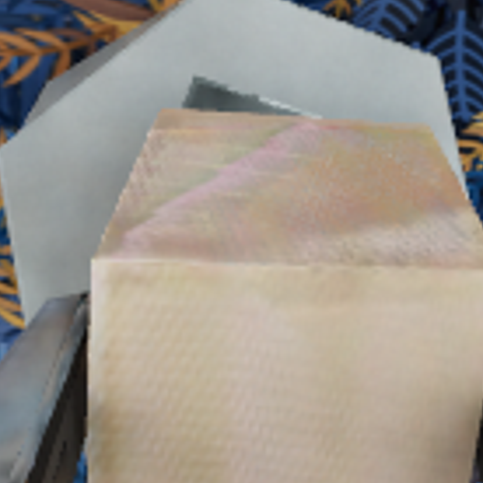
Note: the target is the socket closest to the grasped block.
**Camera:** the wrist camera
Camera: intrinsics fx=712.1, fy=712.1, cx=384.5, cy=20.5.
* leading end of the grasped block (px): [287, 237]
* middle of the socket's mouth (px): [268, 226]
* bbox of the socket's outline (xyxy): [103, 74, 405, 376]
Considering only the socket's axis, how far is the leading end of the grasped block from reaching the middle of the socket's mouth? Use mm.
Hard to tell when looking along the axis: probably 8 to 28 mm. A look from the side would help.
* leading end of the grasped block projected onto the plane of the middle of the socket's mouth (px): [269, 227]
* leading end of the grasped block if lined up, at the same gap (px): [286, 237]
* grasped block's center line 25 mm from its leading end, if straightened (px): [316, 254]
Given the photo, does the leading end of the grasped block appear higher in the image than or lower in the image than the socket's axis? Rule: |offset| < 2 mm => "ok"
ok
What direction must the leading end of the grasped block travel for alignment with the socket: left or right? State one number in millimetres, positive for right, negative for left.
-0.2
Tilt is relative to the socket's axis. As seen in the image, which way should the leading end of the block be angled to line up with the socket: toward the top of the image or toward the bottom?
bottom
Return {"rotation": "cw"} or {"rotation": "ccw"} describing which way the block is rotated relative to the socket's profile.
{"rotation": "ccw"}
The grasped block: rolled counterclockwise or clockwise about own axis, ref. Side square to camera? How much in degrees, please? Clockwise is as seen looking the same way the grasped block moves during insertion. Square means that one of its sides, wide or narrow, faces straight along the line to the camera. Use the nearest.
6° clockwise
